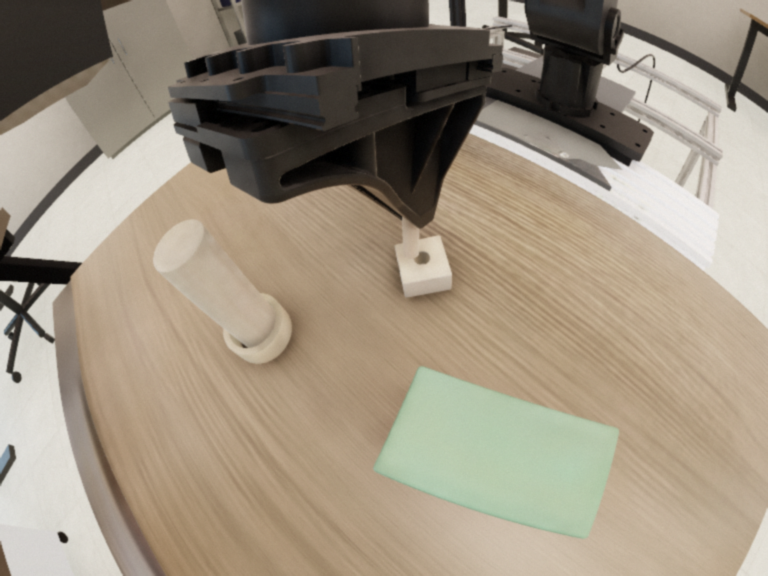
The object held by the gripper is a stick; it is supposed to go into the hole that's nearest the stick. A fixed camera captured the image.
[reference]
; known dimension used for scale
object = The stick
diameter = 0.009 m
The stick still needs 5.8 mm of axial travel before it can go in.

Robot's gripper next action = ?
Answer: Tilt the stick's upper end 6° left and 11° closer to the camera, pivoting on its bottom. Move the stick 6.0 mm right and 0.6 mm farther from the camera. Then push it straight in.
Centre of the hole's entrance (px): [421, 257]
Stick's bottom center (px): [410, 253]
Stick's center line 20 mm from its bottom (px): [410, 225]
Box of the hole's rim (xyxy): [413, 251, 429, 264]
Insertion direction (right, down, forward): [0.15, 0.51, 0.85]
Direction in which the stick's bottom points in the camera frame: [0.05, 0.68, 0.74]
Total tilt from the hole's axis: 13°
